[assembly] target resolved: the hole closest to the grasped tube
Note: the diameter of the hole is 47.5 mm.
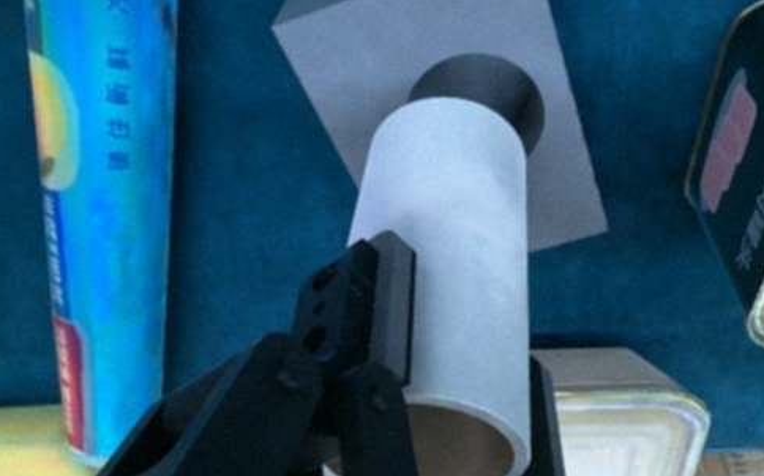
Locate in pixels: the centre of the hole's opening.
(474, 120)

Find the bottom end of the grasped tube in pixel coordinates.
(447, 164)

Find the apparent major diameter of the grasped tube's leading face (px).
156 px

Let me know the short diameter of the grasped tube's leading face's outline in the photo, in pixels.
122 px

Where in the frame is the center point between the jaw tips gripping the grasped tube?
(444, 335)

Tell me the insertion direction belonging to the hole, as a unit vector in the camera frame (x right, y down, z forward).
[-0.03, -0.65, 0.76]

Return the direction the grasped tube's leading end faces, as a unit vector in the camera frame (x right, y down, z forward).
[0.03, -0.73, 0.68]

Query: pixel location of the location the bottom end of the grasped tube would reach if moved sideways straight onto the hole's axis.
(476, 172)

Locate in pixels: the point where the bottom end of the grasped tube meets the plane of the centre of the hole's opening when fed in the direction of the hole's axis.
(448, 112)

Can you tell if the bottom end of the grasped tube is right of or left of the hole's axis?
left

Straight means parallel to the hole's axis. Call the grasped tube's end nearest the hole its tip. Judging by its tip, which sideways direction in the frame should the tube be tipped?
Left

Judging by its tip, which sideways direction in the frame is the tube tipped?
Right

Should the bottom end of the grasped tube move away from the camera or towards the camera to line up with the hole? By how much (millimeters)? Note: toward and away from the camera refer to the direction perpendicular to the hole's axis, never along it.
away, 3 mm

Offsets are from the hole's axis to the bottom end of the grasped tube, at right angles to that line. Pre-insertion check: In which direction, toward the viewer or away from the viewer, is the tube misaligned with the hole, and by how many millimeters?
Toward the viewer, 3 mm

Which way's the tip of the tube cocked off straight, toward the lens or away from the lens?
Toward

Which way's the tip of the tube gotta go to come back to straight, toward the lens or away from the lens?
Away
